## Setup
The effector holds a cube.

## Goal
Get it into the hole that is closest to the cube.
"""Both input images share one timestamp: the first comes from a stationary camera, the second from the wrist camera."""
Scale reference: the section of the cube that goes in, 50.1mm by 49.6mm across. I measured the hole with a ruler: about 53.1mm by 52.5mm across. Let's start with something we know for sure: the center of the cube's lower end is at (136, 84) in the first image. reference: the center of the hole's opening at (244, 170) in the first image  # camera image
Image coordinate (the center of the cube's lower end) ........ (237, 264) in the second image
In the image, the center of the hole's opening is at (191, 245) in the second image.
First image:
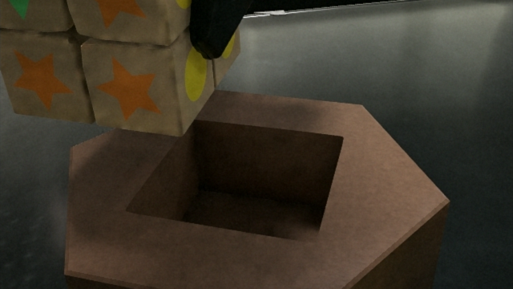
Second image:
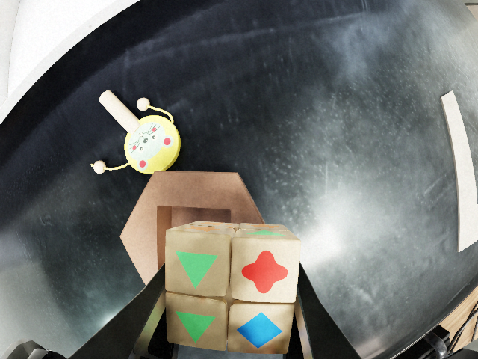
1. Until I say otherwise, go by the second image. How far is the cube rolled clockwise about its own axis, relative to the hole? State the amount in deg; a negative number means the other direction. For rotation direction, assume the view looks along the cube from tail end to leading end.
1

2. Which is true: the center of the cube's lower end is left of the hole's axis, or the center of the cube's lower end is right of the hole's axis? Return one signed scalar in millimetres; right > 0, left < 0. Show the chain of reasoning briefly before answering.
Leading end at (237, 264), hole at (191, 245)
Gap along the axis ≈ 22.9 mm
Pushed straight in, it lands at (240, 254)
Its miss has a component of 48.6 px right
Scale that way ≈ 1.46 px/mm
Offset = 48.6 / 1.46 = 33.3 mm
Answer: 33.3

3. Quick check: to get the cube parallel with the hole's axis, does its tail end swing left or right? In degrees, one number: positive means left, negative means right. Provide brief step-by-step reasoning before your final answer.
Leading end at (237, 264)
50 mm back along its center line: (228, 301)
If it were straight, that would be at (228, 306)
The difference has a component of 0.3 px right
At about 2.73 px/mm, that's 0.3 / 2.73 = 0.1 mm
Its tail end leans asin(0.1 / 50) = 0° that way
Answer: 0

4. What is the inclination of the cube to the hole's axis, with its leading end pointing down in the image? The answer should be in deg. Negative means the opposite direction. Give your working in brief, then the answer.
Leading end at (237, 264)
50 mm back along its center line: (228, 301)
If it were straight, that would be at (228, 306)
The difference has a component of 4.7 px up in the image
At about 2.3 px/mm, that's 4.7 / 2.3 = 2.0 mm
Its tail end leans asin(2.0 / 50) = 2° that way, so its leading end points down in the image
Answer: 2

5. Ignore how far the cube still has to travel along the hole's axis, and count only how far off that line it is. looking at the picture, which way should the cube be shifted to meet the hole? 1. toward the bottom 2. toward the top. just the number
2
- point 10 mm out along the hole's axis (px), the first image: (243, 141)
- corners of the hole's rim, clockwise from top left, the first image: (193, 118), (344, 136), (315, 244), (122, 211)
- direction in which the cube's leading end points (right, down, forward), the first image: [0.03, 0.83, 0.56]
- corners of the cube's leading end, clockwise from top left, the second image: (197, 219), (283, 224), (277, 304), (195, 298)
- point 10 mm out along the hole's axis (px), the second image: (187, 249)
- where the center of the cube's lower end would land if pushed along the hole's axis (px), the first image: (146, 150)

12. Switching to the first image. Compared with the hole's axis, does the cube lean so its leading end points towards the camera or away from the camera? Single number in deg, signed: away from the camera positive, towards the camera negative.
2

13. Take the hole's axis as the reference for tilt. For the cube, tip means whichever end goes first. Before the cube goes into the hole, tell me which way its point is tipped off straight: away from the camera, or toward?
Away
